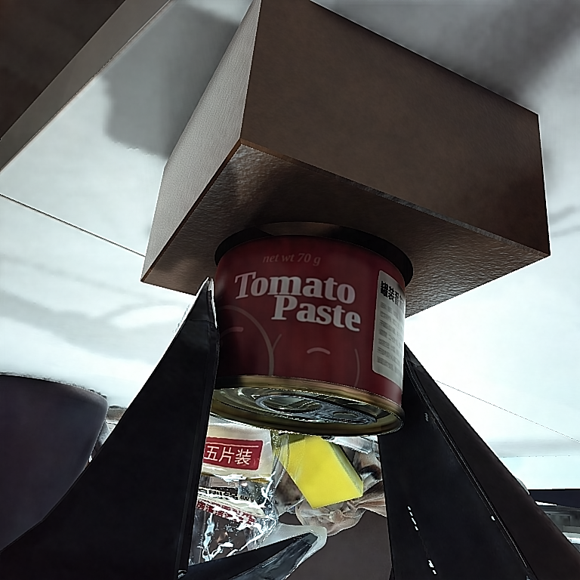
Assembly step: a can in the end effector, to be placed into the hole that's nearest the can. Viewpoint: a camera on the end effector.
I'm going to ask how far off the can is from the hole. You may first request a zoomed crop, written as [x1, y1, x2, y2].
[140, 170, 470, 500]
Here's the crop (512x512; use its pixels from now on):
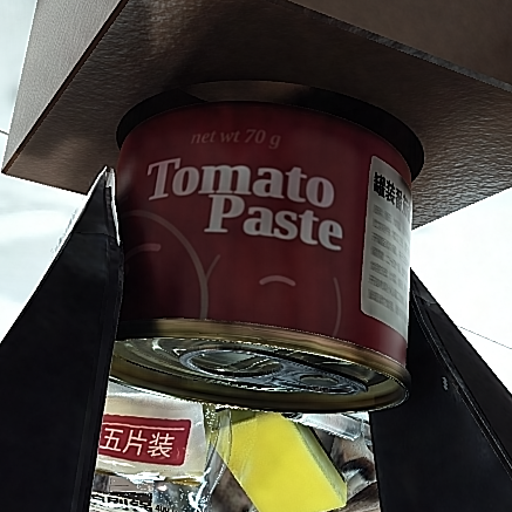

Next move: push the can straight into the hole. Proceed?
Not yet. Shift the can 3.5 mm away from the viewer. Then guide it straight in.

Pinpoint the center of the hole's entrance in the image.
(268, 156)

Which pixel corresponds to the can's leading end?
(264, 168)

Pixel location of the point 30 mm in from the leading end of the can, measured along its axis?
(247, 330)

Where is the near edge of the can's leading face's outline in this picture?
(270, 98)

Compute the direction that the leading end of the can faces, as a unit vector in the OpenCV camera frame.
[0.11, -0.91, 0.40]

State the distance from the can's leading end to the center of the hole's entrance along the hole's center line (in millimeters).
4.0 mm

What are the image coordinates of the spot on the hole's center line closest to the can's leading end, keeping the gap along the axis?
(266, 176)

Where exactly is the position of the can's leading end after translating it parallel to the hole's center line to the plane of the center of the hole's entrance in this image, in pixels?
(266, 148)

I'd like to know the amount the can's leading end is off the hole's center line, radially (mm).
3.5 mm
